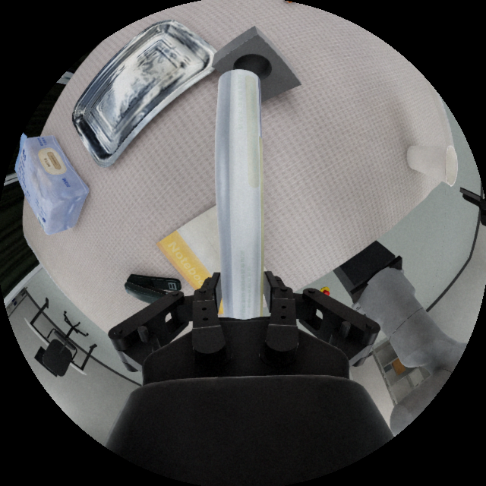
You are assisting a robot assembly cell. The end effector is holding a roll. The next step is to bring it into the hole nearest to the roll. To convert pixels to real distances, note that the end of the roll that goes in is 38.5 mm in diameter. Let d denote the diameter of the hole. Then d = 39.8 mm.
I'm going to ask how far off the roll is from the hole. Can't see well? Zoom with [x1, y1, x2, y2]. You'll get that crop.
[110, 0, 350, 240]
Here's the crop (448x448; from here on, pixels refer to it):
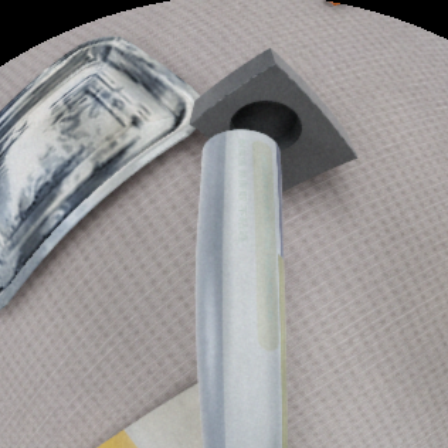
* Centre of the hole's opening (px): [265, 128]
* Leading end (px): [240, 151]
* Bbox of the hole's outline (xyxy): [229, 100, 301, 153]
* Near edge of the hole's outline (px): [264, 100]
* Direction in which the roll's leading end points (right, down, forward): [-0.02, -0.98, -0.19]
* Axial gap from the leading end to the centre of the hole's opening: 28.0 mm
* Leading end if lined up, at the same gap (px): [268, 151]
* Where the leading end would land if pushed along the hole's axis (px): [240, 128]
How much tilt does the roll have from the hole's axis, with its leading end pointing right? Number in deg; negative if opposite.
1
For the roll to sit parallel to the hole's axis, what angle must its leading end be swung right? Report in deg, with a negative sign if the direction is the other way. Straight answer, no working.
-1
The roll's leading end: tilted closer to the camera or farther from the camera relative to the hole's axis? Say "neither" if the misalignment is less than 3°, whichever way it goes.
Closer
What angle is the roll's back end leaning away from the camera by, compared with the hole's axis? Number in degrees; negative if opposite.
14
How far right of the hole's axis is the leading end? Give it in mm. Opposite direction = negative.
-13.9
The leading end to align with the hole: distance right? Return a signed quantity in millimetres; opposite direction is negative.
13.9
